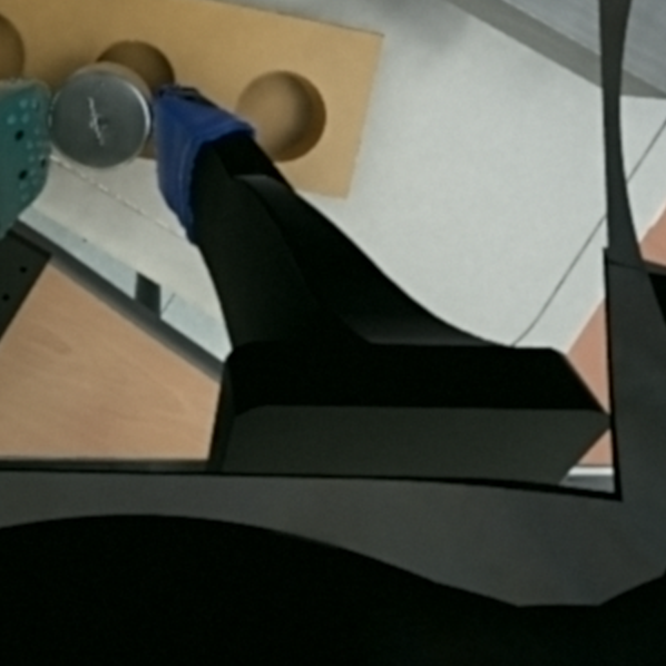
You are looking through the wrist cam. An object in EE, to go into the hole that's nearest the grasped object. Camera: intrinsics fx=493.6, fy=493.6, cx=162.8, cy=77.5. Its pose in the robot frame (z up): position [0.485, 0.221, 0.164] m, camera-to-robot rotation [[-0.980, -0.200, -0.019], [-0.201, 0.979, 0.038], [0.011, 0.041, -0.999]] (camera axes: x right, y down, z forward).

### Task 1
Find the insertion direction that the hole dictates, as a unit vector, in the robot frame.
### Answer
[0.00, 0.00, -1.00]

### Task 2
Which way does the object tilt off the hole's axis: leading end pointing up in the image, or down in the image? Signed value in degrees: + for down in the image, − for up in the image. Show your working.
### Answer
Leading end at [106, 108]
20 mm back along its center line: [96, 127]
If it were straight, that would be at [96, 117]
The difference has a component of 10.1 px down in the image
At about 4.51 px/mm, that's 10.1 / 4.51 = 2.2 mm
Its back end leans asin(2.2 / 20) = 6° that way, so its leading end points up in the image
=> -6

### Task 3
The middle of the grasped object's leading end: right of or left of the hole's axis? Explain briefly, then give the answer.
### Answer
Leading end at [106, 108], hole at [130, 86]
Gap along the axis ≈ 6.7 mm
Pushed straight in, it lands at [108, 106]
Its miss has a component of 21.4 px left
Scale that way ≈ 3.65 px/mm
Offset = 21.4 / 3.65 = 5.9 mm
=> Left

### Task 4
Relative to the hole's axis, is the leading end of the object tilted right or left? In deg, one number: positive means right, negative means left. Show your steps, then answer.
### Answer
Leading end at [106, 108]
20 mm back along its center line: [96, 127]
If it were straight, that would be at [96, 117]
The difference has a component of 0.0 px left
At about 4.54 px/mm, that's 0.0 / 4.54 = 0.0 mm
Its back end leans asin(0.0 / 20) = 0° that way
=> 0

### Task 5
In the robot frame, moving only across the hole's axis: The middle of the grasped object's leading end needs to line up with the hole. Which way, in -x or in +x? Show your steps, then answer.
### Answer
Move right ≈ 5.9 mm, along [-0.98, -0.20, 0.00]
Move down in the image ≈ -5.5 mm, along [-0.20, 0.98, 0.00]
x: 5.9 × -0.98 + -5.5 × -0.2 = -4.7 mm
=> -x

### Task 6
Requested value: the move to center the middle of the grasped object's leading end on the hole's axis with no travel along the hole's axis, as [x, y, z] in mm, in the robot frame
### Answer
[-4.7, -6.6, 0.0]

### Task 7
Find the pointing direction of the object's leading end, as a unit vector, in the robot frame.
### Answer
[0.02, -0.11, -0.99]

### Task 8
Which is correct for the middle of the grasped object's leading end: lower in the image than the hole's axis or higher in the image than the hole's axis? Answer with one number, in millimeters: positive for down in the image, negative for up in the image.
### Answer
5.5

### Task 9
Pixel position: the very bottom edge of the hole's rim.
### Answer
[130, 132]

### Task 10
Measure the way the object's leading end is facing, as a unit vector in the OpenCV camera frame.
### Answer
[-0.01, -0.15, 0.99]

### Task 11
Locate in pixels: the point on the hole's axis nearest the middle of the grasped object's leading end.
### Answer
[128, 87]
